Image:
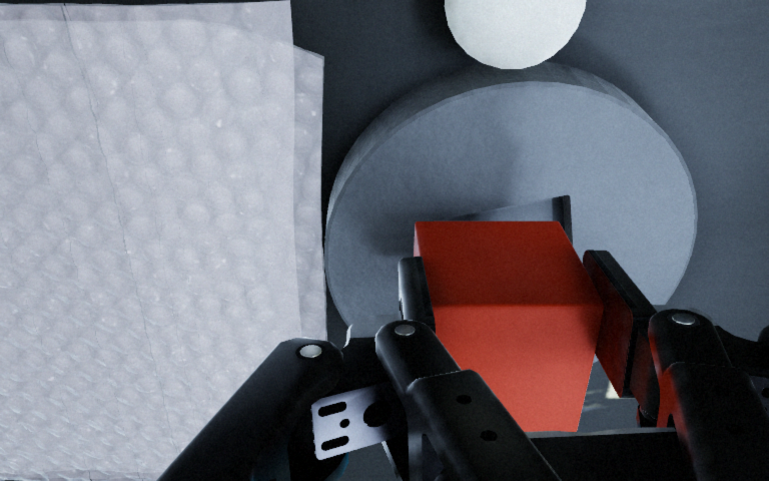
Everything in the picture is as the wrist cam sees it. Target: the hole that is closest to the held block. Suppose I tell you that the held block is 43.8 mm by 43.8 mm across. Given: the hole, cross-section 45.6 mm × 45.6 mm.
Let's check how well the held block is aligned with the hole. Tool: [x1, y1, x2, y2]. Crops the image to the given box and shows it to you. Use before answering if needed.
[290, 51, 720, 481]
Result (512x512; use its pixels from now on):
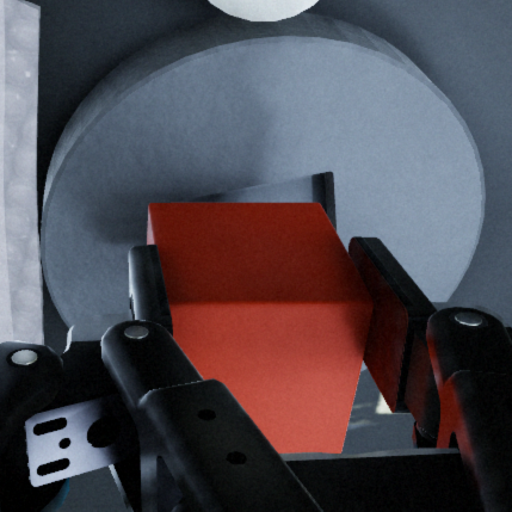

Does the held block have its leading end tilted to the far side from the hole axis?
yes

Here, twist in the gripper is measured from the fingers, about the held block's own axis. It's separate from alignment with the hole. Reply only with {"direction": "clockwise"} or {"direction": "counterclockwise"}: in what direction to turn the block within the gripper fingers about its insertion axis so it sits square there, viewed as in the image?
{"direction": "counterclockwise"}

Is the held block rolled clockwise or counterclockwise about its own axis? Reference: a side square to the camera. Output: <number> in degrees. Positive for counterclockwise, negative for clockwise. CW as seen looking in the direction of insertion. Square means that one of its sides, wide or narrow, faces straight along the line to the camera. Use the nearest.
-18

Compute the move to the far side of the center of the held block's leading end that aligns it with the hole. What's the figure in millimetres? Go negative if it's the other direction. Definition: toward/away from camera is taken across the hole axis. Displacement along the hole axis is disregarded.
13.1

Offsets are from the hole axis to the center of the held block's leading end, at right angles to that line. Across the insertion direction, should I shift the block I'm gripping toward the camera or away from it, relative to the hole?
I should shift it away from the camera.

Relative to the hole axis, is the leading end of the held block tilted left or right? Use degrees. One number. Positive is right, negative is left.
-1

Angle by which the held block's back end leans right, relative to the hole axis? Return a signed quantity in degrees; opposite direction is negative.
1

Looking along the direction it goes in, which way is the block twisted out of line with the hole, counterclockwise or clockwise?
It's twisted 13° clockwise out of line.

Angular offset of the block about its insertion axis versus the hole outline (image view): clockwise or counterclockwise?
clockwise

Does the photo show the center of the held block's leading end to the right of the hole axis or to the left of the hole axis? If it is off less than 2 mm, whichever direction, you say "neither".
left

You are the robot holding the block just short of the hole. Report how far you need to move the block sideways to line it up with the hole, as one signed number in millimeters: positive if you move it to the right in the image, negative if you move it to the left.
+10.8 mm
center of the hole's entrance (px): [260, 250]
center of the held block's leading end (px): [227, 273]
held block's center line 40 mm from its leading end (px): [255, 373]
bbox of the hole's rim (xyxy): [172, 170, 340, 319]
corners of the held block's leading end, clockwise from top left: [148, 201], [320, 200], [297, 337], [142, 338]
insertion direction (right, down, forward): [-0.03, -0.56, 0.83]
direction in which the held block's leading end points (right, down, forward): [-0.03, -0.50, 0.86]
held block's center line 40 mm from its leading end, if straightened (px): [254, 382]
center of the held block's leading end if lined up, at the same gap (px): [276, 298]
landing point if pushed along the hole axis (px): [215, 225]
